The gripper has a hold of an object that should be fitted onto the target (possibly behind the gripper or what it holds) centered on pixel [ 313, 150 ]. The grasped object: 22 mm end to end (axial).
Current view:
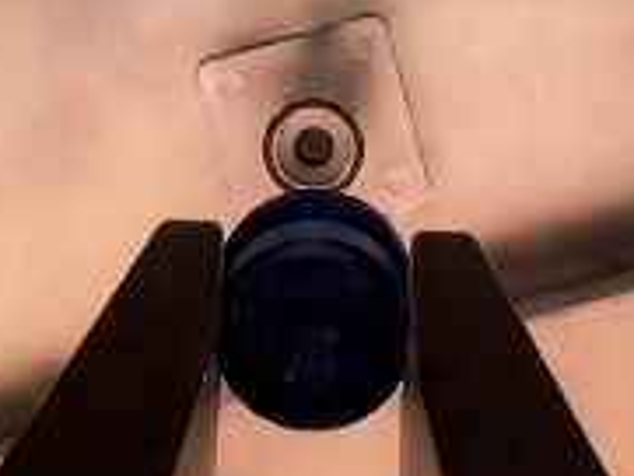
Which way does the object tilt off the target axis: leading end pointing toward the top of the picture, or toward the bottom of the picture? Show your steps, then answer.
Leading end at (314, 284)
20 mm back along its center line: (312, 359)
If it were straight, that would be at (313, 337)
The difference has a component of 21.2 px toward the bottom of the picture
At about 15.63 px/mm, that's 21.2 / 15.63 = 1.4 mm
Its tail end leans asin(1.4 / 20) = 4° that way, so its leading end points toward the top of the picture
So: up

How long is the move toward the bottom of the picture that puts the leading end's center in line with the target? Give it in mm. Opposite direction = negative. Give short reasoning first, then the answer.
Leading end at (314, 284), target at (313, 150)
Gap along the axis ≈ 20.0 mm
Pushed straight on, it lands at (315, 244)
Its miss has a component of 94.0 px toward the bottom of the picture
Scale that way ≈ 12.01 px/mm
Offset = 94.0 / 12.01 = 7.8 mm
So: -7.8
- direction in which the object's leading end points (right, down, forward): [0.01, -0.24, 0.97]
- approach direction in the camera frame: [0.00, -0.17, 0.98]
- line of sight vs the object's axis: 14°
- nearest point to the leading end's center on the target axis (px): (312, 177)
